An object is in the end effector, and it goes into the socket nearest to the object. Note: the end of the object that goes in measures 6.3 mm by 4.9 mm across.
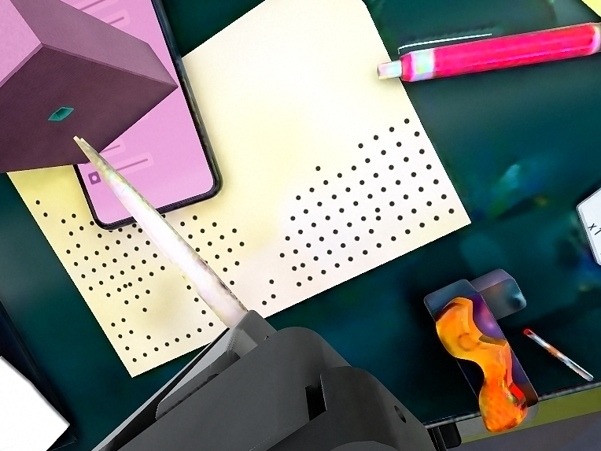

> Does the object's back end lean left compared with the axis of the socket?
No

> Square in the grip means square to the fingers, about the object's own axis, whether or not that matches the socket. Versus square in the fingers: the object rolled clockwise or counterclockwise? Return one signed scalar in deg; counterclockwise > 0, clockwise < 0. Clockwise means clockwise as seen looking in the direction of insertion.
-12

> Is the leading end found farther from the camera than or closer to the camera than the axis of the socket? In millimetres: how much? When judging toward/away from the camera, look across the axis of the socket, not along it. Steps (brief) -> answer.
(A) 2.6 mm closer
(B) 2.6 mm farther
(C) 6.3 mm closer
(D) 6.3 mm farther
Leading end at (77, 137), socket at (61, 114)
Gap along the axis ≈ 12.4 mm
Pushed straight in, it lands at (56, 108)
Its miss has a component of 6.9 px closer to the camera
Scale that way ≈ 1.09 px/mm
Offset = 6.9 / 1.09 = 6.3 mm
=> C

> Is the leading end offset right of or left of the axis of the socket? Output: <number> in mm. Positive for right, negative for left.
-0.3
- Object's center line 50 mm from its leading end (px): (170, 243)
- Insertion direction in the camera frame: [-0.58, -0.81, -0.07]
